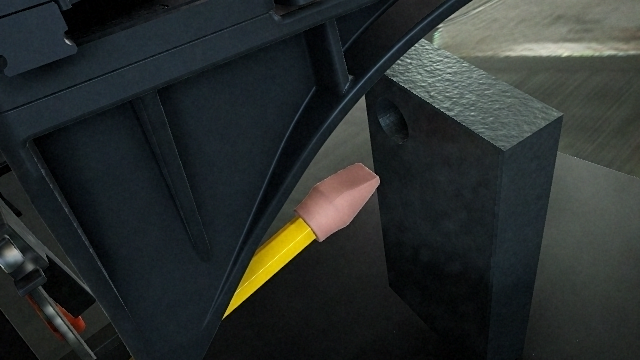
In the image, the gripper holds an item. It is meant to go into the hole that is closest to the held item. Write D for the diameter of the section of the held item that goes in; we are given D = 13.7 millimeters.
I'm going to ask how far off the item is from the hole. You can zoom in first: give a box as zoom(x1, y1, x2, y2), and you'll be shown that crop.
zoom(180, 20, 510, 350)
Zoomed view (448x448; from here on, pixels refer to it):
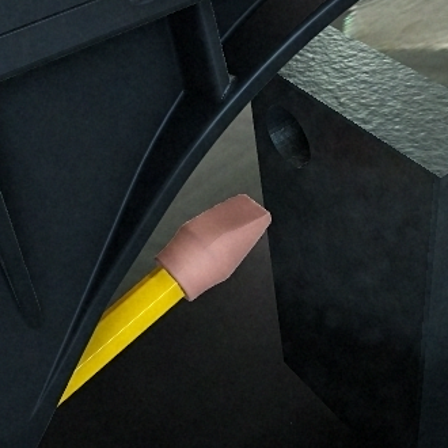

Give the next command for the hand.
Tilt the item's tail end 10 deg toward the top of the picture and 7 deg nearer to the camera, pivoting on its leading end. Move the item 9 mm toward the top of the picture and 1 mm further from the camera. Then push it straight in.

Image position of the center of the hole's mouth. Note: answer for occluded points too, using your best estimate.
(287,137)

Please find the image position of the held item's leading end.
(258,205)

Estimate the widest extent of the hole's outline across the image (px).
71 px

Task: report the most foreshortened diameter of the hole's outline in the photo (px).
32 px

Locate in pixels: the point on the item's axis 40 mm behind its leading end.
(105,337)

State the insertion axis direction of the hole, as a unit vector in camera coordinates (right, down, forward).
[0.83, -0.47, 0.30]

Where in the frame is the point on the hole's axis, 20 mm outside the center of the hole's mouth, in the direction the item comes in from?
(208,181)

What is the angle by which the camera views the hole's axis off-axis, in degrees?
63 deg

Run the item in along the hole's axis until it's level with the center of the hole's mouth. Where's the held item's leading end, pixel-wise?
(310,174)
